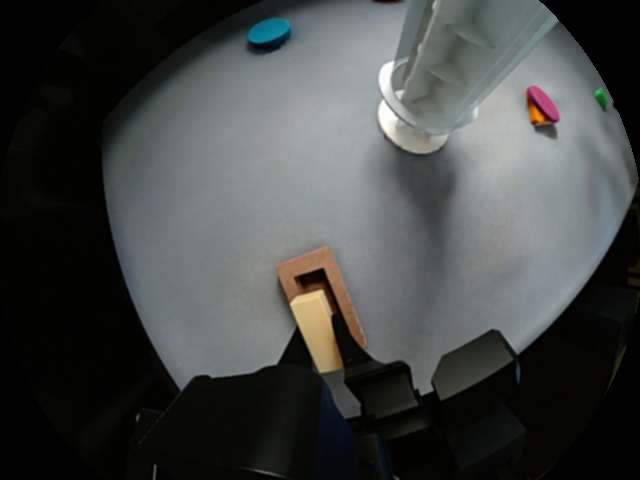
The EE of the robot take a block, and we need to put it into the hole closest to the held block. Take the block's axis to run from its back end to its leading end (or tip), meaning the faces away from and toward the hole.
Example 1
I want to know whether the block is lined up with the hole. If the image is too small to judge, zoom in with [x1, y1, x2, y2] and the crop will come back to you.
[200, 220, 400, 420]
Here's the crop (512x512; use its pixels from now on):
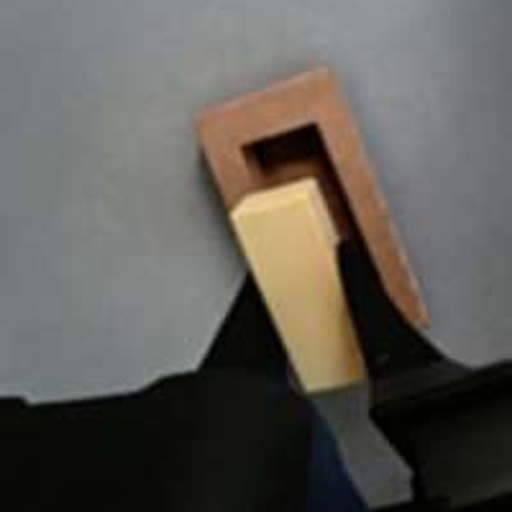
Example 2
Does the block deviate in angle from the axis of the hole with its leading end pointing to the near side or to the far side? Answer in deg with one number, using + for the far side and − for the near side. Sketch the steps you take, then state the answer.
If it were straight, the block would be seen about 24° from end-on
It's seen about 22° from end-on
Its back end leans 24 - 22 = 2° to the near side, so its leading end points to the far side
Answer: 2
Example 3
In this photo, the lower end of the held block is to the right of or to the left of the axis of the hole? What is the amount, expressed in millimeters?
4.0 mm right
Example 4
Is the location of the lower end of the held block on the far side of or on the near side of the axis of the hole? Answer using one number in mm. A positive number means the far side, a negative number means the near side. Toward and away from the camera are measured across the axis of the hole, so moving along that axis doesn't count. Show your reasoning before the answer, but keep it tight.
Leading end at (315, 274), hole at (315, 224)
Gap along the axis ≈ 9.9 mm
Pushed straight in, it lands at (318, 262)
Its miss has a component of 35.9 px to the far side
Scale that way ≈ 2.91 px/mm
Offset = 35.9 / 2.91 = 12.3 mm
Answer: 12.3
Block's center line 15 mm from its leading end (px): (310, 293)
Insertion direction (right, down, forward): [0.10, -0.02, 0.99]
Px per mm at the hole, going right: 3.2
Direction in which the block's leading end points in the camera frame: [0.10, 0.02, 0.99]
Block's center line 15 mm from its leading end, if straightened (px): (310, 294)
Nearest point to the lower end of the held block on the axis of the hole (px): (311, 234)
